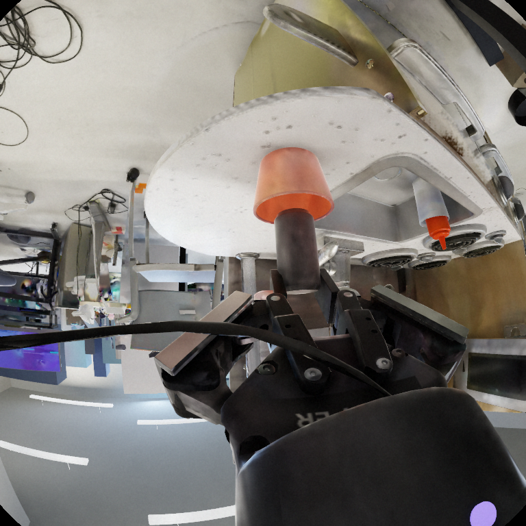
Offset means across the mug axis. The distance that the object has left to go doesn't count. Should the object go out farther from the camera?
No
